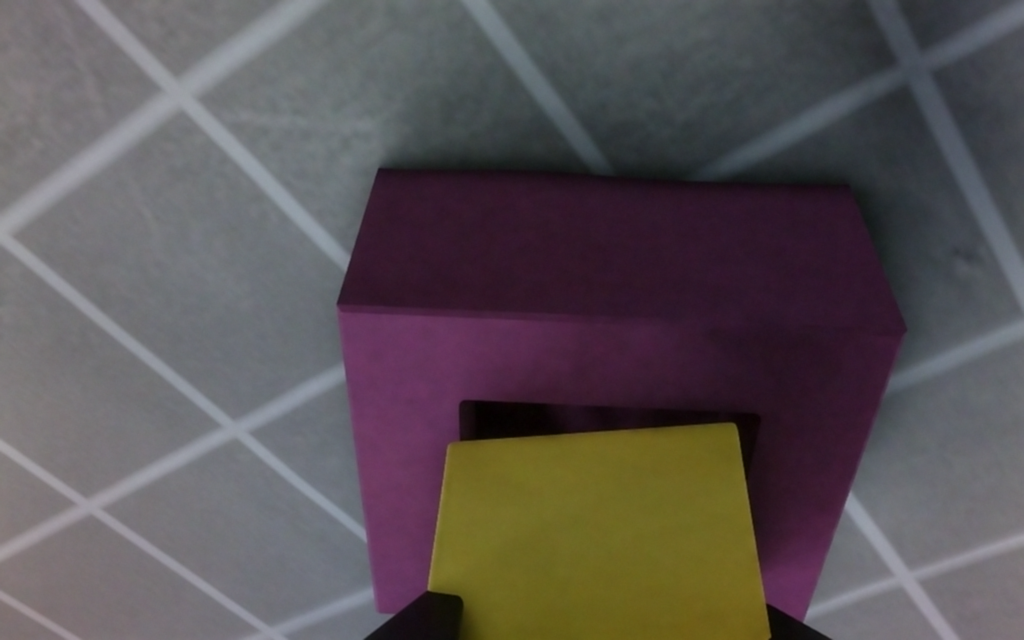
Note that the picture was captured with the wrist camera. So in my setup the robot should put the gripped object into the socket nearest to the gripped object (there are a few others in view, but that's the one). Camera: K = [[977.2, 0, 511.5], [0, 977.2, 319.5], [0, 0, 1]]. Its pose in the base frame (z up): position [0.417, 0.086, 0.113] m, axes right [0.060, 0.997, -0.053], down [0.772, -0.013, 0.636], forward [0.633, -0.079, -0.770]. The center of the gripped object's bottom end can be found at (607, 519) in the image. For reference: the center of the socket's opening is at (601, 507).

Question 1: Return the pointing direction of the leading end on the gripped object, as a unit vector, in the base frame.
[-0.05, 0.01, -1.00]

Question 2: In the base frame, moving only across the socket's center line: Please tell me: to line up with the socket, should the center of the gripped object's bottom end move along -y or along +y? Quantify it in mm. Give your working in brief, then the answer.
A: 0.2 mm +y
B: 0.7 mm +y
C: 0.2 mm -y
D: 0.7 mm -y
Move right ≈ -0.7 mm, along [-0.02, 1.00, 0.00]
Move farther from the camera ≈ 0.1 mm, along [1.00, 0.02, 0.00]
y: -0.7 × 1.0 + 0.1 × 0.02 = -0.7 mm
Answer: D

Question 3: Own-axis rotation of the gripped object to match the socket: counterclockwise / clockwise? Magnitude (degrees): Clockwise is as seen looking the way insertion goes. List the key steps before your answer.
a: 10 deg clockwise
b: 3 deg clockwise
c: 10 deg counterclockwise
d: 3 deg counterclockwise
Across its leading end, its midline runs from (475, 526) to (744, 511)
Matched to the socket, that would run from (473, 512) to (742, 526)
So it's rolled about 10° counterclockwise
Answer: a

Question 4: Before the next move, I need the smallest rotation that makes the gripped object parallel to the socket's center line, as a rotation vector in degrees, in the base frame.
[0, -3, 0]

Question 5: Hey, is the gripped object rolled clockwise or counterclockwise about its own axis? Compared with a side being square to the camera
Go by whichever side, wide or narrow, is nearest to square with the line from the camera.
counterclockwise

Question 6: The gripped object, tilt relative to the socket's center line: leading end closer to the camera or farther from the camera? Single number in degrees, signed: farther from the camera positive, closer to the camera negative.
-3

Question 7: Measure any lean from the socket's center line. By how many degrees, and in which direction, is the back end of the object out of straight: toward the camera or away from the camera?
3°, away from the camera

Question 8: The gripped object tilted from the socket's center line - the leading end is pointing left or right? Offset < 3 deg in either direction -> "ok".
ok

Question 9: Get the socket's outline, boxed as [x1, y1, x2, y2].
[458, 399, 766, 598]

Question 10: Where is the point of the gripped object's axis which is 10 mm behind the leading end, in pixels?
(608, 587)

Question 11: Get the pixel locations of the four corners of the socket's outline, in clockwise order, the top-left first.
(458, 399), (766, 413), (720, 598), (464, 585)

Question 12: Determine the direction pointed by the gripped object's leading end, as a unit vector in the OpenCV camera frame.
[0.06, -0.67, 0.74]

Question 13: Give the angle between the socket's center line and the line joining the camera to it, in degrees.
50

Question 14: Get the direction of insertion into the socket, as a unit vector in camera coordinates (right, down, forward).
[0.05, -0.64, 0.77]

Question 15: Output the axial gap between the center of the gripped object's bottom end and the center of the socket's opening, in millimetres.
2.0

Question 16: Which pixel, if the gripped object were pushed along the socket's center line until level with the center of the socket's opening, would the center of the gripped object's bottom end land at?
(606, 507)

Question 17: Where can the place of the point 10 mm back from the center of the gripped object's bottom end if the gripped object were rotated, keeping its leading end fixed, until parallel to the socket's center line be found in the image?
(608, 585)
